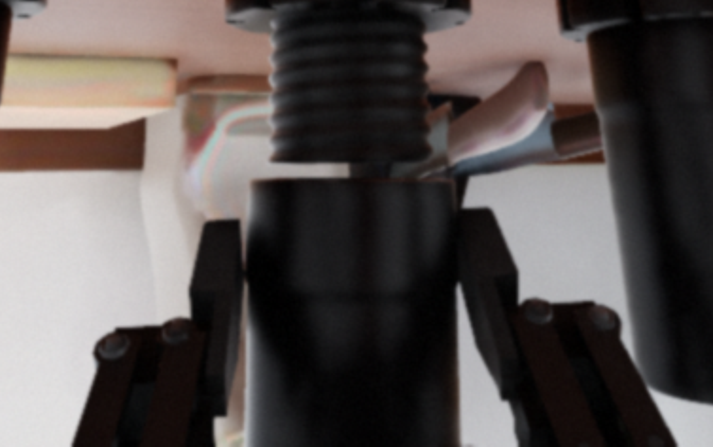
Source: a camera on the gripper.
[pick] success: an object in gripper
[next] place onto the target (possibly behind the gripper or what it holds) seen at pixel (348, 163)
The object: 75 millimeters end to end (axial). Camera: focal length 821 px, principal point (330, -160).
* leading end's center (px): (351, 178)
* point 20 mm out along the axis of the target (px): (350, 268)
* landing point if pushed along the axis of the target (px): (351, 163)

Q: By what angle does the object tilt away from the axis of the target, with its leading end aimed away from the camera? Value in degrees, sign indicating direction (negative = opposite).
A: 0
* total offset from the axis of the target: 2 mm
